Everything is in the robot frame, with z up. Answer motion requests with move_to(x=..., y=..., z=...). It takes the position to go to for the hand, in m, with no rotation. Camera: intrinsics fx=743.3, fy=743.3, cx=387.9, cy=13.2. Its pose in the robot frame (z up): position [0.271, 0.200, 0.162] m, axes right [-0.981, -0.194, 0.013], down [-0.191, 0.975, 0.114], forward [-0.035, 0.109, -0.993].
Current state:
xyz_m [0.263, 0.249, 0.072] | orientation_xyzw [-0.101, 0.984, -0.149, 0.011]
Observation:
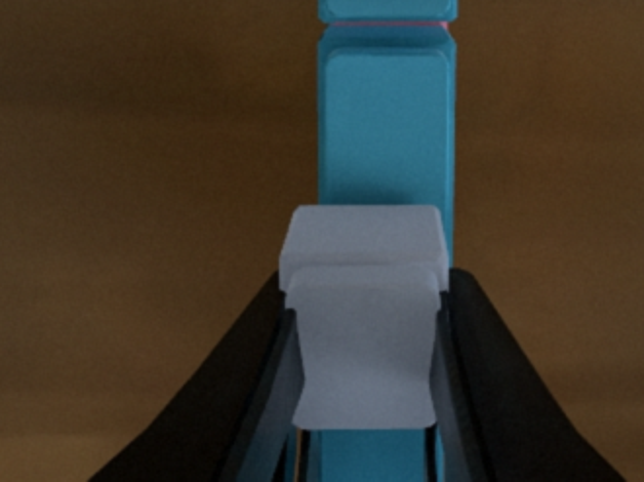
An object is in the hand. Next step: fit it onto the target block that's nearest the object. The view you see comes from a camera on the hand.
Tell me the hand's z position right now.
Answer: 0.072
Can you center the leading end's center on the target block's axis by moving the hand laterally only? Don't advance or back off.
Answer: move_to(x=0.263, y=0.237, z=0.072)
